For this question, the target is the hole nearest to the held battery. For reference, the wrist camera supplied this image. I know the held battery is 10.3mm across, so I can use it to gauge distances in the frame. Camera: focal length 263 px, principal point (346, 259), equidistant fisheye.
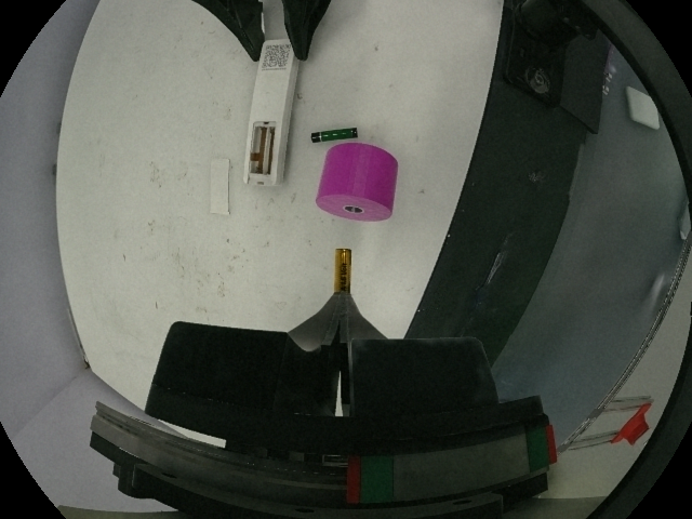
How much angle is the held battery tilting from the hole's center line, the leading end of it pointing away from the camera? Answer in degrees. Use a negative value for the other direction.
-4
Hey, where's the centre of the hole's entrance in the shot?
(353, 209)
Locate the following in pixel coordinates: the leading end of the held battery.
(343, 249)
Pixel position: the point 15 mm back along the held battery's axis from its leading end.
(342, 273)
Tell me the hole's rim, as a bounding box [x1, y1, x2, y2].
[344, 206, 362, 212]
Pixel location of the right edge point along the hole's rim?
(362, 211)
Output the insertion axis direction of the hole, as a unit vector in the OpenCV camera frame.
[0.17, -0.98, 0.12]
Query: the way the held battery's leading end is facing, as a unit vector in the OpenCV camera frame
[0.03, -1.00, 0.05]
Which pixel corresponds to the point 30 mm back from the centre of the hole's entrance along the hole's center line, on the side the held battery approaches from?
(345, 253)
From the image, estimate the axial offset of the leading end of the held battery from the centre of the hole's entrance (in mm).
28.9
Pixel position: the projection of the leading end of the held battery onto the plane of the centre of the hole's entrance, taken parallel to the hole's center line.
(351, 204)
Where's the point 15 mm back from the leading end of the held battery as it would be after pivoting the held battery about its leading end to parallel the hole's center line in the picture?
(339, 273)
